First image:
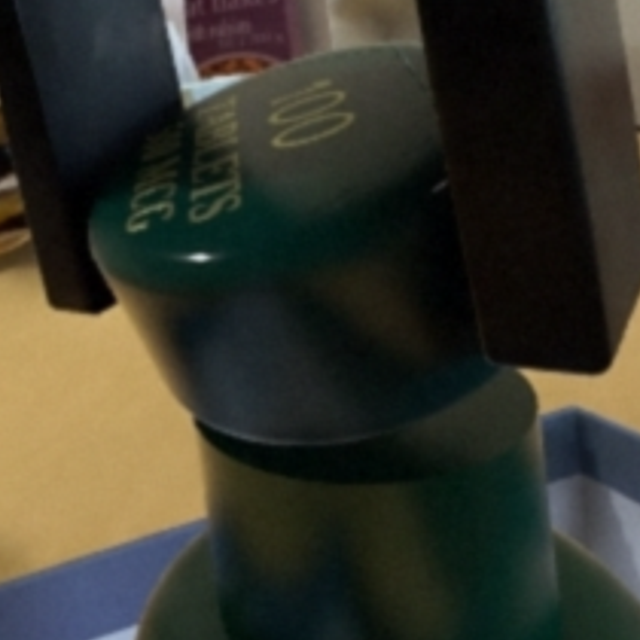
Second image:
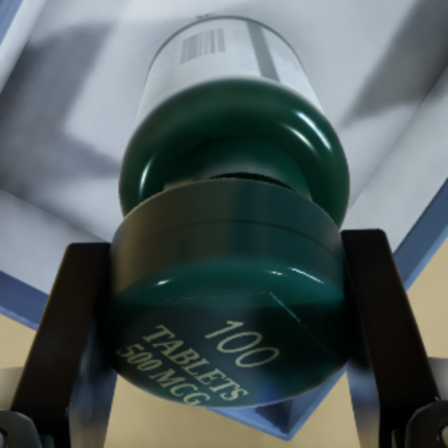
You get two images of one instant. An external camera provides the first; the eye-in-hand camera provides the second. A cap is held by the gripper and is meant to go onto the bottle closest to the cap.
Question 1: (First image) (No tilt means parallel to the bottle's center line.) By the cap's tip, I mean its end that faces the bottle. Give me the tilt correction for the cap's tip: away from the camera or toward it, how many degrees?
Toward the camera, 20°
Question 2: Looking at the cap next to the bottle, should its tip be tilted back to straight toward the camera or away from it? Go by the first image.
Its tip should be tilted back toward the camera.
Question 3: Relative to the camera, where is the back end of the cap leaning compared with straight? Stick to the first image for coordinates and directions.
Toward the camera
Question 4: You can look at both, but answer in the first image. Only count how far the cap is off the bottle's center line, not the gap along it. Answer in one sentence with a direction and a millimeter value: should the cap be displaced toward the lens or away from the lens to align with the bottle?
It should be displaced 4.6 mm toward the lens.
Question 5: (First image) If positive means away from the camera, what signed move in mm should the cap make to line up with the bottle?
-4.6 mm
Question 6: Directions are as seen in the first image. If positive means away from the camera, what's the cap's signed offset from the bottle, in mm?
+4.6 mm
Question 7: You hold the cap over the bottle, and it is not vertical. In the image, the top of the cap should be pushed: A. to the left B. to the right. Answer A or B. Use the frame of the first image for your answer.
B
